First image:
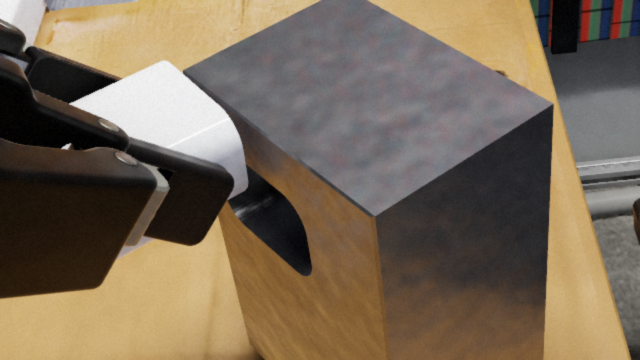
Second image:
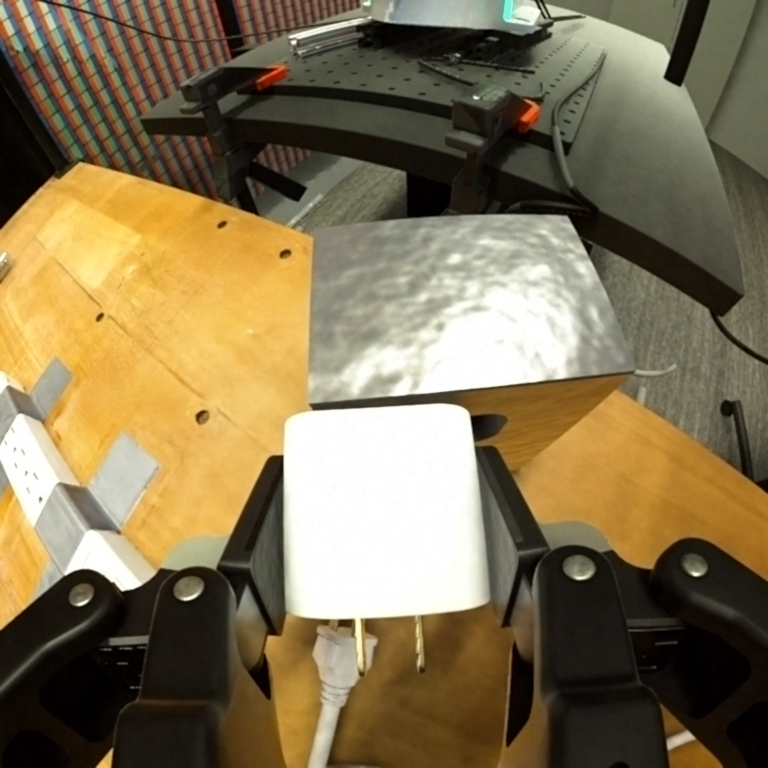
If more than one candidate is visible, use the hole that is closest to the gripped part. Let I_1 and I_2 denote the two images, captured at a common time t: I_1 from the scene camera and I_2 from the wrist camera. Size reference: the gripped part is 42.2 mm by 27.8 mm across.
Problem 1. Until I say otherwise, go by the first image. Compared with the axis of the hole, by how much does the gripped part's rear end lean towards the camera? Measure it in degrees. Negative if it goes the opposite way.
0

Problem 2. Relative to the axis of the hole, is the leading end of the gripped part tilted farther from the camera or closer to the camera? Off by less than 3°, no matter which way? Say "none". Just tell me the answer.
none

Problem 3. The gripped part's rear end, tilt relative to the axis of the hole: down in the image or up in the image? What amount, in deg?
Up, 1°

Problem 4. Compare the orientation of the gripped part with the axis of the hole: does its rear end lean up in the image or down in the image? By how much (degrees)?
Up, 1°

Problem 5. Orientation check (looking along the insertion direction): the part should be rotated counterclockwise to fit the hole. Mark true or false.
True

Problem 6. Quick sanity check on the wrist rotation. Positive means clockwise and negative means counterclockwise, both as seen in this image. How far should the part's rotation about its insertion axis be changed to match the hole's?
-3°
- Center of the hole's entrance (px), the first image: (262, 210)
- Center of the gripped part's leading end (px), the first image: (203, 124)
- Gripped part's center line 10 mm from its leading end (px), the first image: (172, 140)
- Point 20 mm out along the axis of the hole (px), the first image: (202, 245)
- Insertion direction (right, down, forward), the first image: [0.79, -0.47, 0.40]
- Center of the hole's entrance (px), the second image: (434, 435)
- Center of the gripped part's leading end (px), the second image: (377, 428)
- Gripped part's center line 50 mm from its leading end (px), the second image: (390, 642)
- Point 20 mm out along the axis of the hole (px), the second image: (442, 500)
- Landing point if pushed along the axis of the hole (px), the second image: (376, 412)
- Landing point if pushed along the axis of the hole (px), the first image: (216, 117)
